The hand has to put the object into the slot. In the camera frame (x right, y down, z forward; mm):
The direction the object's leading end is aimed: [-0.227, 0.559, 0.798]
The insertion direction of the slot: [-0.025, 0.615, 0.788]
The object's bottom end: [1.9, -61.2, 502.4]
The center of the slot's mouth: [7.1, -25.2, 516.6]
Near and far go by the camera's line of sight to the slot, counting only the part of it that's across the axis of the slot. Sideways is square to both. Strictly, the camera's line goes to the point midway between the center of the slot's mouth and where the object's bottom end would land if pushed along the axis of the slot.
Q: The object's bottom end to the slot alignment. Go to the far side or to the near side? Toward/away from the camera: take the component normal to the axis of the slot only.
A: near side
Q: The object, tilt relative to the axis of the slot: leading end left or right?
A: left
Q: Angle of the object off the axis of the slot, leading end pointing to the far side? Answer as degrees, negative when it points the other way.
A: 2
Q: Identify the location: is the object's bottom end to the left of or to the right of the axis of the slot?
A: left
